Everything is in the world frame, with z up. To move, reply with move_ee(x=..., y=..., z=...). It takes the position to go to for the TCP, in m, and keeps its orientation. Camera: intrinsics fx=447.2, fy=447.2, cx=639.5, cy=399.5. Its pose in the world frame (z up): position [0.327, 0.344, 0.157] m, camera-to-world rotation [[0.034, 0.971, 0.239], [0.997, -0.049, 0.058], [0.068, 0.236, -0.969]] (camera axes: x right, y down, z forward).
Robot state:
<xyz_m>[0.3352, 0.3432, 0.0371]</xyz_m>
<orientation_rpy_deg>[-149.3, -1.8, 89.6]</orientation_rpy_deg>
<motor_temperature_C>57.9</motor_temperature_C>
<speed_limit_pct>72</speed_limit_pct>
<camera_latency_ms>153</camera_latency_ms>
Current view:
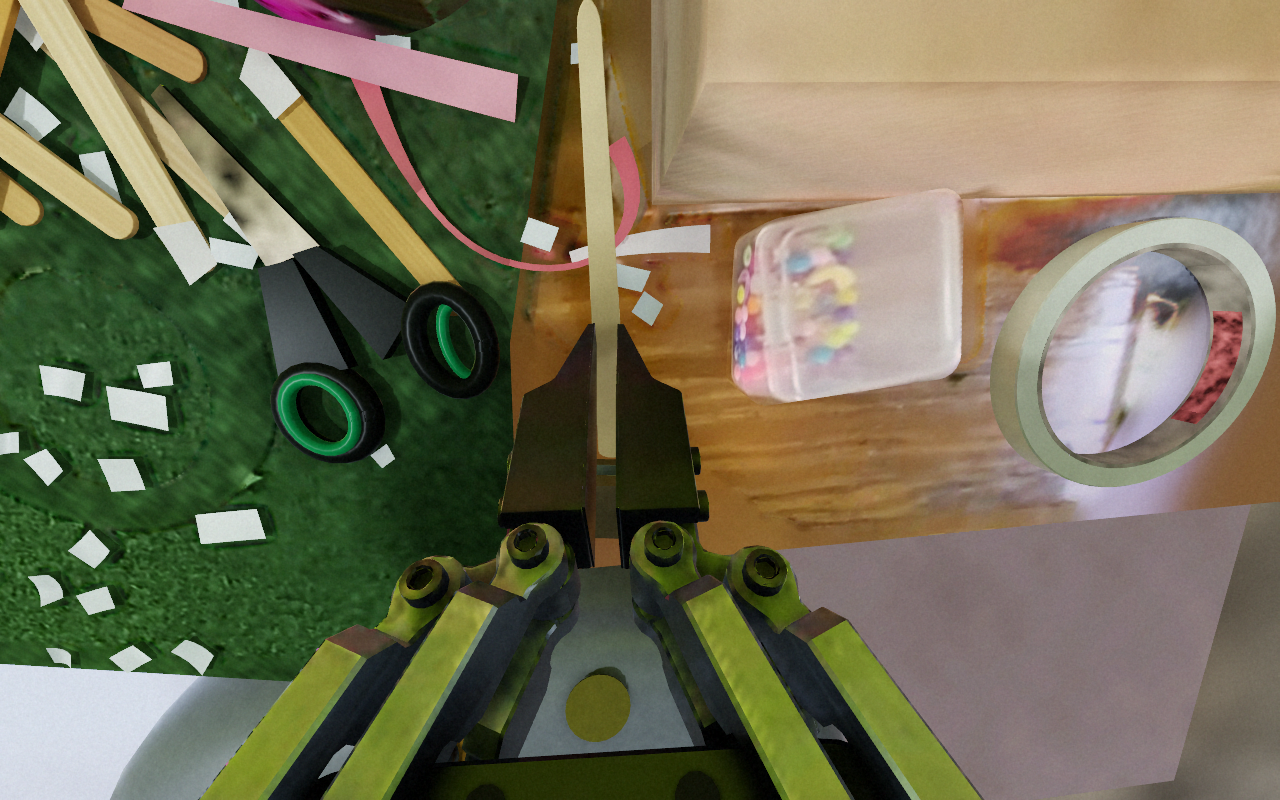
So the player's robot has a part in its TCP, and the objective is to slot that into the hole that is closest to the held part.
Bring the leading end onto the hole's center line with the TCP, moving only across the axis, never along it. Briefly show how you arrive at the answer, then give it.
Now at [0.3352, 0.3432, 0.0371]
Move by [0.0015, -0.0044, 0.0025]
x: 0.3352 + 0.0015 = 0.3367
y: 0.3432 - 0.0044 = 0.3388
z: 0.0371 + 0.0025 = 0.0396
Answer: move_ee(x=0.3367, y=0.3388, z=0.0396)
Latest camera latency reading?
153 ms
